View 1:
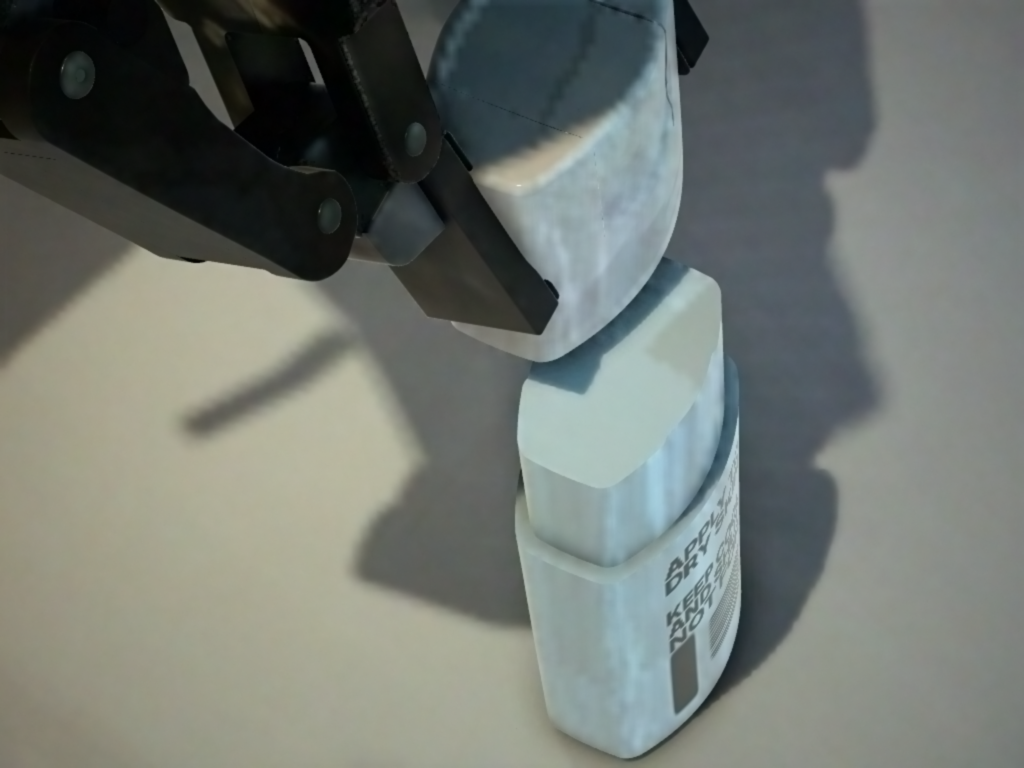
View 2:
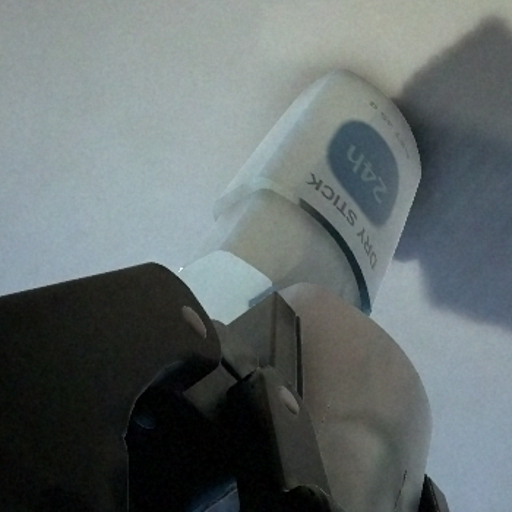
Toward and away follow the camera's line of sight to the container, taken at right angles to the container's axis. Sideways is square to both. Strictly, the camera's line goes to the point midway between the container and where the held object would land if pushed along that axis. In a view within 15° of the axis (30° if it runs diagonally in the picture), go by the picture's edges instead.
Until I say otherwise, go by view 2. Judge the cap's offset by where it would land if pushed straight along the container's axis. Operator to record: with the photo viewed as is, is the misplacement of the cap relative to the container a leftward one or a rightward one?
Rightward
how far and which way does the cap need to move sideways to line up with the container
20.0 mm left
